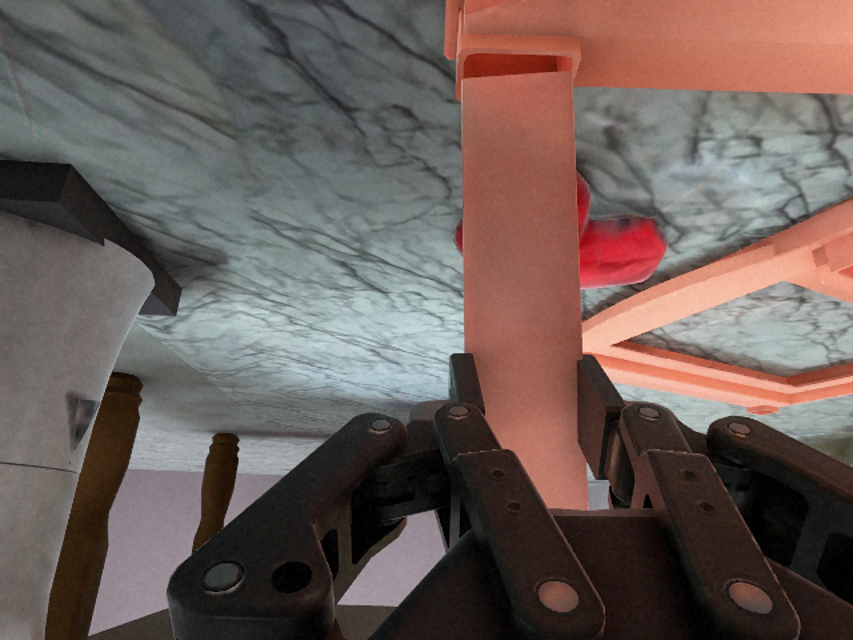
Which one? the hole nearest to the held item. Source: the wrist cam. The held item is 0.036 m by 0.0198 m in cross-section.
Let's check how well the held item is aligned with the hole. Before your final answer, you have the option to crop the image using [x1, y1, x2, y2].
[280, 0, 800, 520]
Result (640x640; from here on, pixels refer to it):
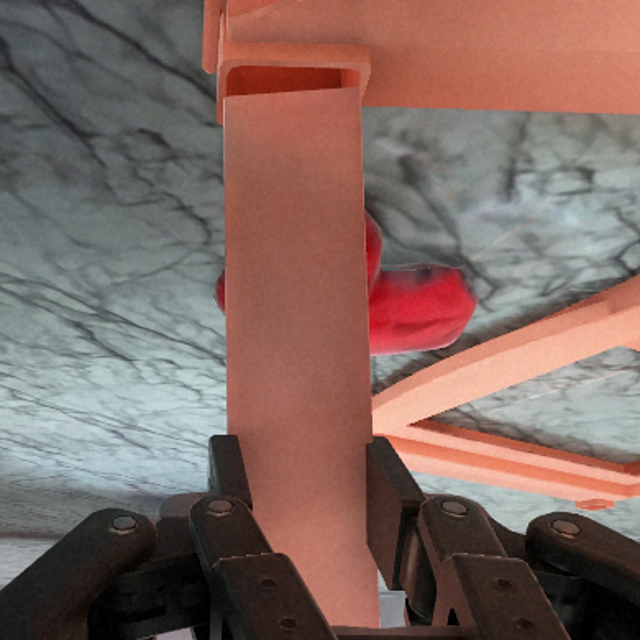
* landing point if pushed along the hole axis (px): (289, 97)

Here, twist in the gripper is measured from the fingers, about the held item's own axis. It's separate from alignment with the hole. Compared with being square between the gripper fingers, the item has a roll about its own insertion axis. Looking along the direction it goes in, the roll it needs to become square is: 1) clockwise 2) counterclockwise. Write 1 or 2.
1
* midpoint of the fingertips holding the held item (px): (293, 468)
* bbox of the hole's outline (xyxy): [223, 65, 359, 124]
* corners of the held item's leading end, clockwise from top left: (222, 96), (361, 86), (351, 126), (226, 134)

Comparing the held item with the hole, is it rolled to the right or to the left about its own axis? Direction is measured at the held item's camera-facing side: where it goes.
left

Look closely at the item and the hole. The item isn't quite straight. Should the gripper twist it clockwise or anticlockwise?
clockwise

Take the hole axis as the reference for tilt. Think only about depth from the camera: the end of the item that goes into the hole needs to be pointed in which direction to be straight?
Away from the camera

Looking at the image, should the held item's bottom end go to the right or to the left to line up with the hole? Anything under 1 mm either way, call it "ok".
ok
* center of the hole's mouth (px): (290, 96)
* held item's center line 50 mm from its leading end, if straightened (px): (294, 267)
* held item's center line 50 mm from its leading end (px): (293, 287)

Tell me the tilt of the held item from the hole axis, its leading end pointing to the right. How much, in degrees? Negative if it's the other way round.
+0.5
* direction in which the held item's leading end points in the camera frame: [0.00, -0.99, 0.12]
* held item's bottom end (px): (289, 112)
